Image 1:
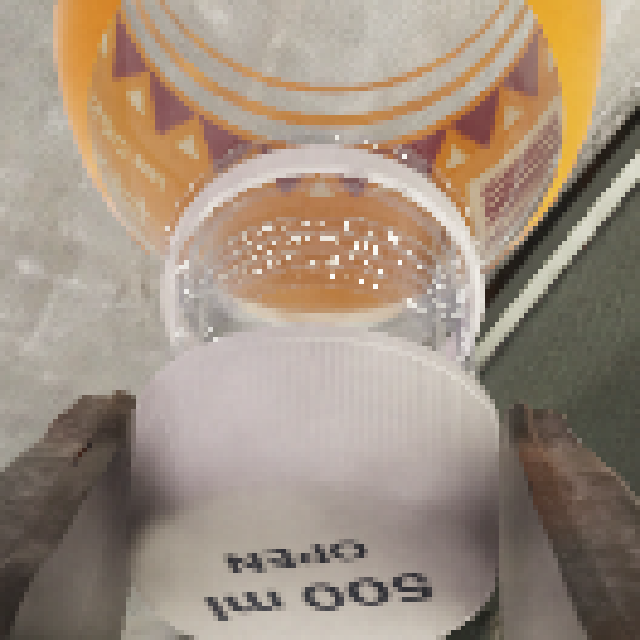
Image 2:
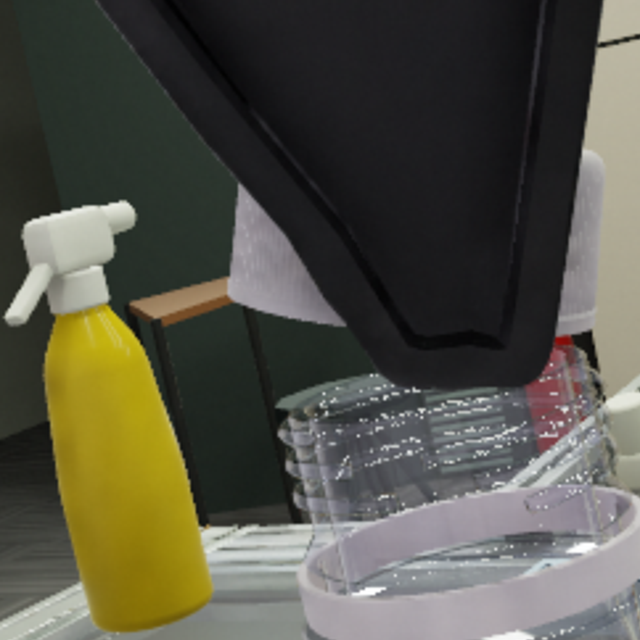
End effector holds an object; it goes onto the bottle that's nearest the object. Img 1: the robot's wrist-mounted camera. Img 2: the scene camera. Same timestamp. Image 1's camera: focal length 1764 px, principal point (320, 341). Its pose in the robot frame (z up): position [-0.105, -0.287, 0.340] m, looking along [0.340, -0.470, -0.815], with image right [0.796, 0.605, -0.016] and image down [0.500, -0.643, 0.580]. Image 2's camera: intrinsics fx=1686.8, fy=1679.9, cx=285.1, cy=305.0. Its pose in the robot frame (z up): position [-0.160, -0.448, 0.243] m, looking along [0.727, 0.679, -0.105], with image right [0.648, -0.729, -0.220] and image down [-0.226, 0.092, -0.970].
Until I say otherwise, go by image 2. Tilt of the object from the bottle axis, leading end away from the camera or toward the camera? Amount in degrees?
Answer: 1° away
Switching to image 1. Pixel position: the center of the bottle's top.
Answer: (316, 389)
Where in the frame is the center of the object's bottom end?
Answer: (315, 434)
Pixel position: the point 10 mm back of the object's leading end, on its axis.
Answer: (312, 538)
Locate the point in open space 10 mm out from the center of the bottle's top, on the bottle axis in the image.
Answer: (313, 463)
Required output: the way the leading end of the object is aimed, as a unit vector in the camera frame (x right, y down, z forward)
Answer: [0.02, -0.79, 0.61]
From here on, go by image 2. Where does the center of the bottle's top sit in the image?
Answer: (429, 383)
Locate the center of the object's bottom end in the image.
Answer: (409, 307)
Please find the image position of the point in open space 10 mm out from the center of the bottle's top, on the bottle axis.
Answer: (403, 266)
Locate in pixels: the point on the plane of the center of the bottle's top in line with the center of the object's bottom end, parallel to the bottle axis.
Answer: (426, 383)
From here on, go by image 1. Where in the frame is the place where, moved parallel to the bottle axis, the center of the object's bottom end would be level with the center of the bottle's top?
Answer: (317, 387)
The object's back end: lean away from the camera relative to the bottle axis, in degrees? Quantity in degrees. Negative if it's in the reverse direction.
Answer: 17
